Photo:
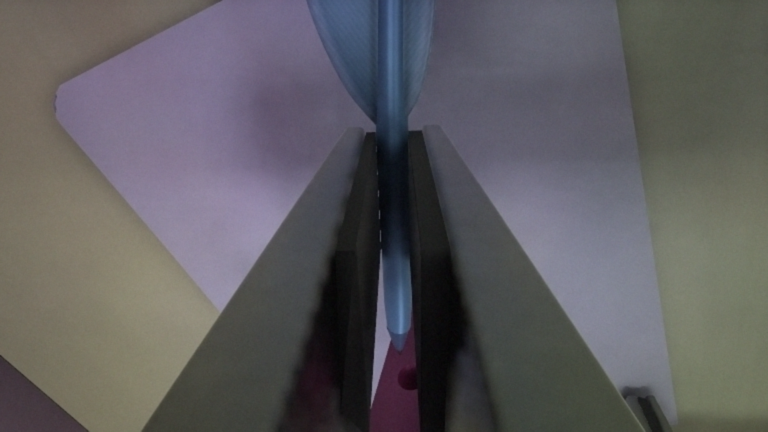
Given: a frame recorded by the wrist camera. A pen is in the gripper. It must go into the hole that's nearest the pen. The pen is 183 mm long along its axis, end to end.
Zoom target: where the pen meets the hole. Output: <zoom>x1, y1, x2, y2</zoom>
<zoom>290, 232, 490, 432</zoom>
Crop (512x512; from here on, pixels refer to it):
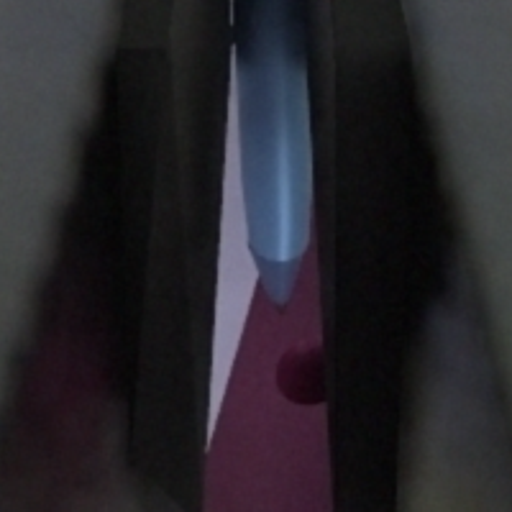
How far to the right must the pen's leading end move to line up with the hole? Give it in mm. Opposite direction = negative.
+1.1
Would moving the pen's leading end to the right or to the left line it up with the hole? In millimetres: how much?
right, 1.1 mm
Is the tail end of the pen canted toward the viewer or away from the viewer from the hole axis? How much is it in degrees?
away, 1°
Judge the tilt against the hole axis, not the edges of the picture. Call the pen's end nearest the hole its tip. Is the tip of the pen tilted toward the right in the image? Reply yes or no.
no
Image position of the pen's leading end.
(280, 313)
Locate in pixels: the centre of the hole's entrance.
(316, 368)
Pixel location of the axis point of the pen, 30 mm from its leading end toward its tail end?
(267, 52)
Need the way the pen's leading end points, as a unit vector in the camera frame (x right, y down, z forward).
[0.06, 0.91, 0.41]
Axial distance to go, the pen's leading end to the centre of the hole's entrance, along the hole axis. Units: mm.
8.5 mm
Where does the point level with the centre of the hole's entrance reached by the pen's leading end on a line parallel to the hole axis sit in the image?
(304, 367)
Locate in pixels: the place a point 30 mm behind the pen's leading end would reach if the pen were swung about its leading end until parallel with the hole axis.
(179, 84)
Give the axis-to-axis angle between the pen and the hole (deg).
16°
